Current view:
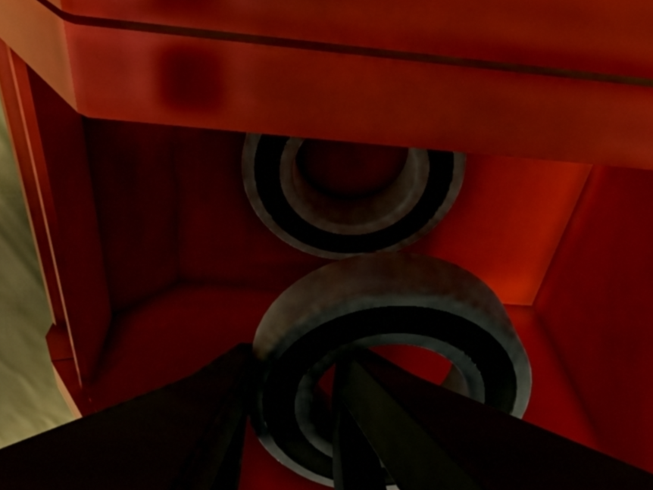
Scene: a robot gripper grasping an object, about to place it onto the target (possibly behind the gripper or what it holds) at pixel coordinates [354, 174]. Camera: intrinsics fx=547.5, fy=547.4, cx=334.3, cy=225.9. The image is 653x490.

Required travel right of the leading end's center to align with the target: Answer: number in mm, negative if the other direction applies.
-0.4
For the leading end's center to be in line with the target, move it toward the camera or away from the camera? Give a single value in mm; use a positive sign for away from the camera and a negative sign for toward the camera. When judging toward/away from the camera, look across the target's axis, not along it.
-23.9
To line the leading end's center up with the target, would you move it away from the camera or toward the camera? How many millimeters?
23.9 mm toward
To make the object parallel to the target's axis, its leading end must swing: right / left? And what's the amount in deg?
1 degree right
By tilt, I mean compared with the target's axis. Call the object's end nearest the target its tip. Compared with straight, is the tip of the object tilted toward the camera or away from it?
The tip is tilted 5° away from the camera.
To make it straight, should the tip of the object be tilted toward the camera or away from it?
The tip should be tilted 5° toward the camera.
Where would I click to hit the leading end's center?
(382,358)
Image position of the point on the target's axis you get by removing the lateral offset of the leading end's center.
(368,272)
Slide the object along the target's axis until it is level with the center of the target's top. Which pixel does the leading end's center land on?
(366,250)
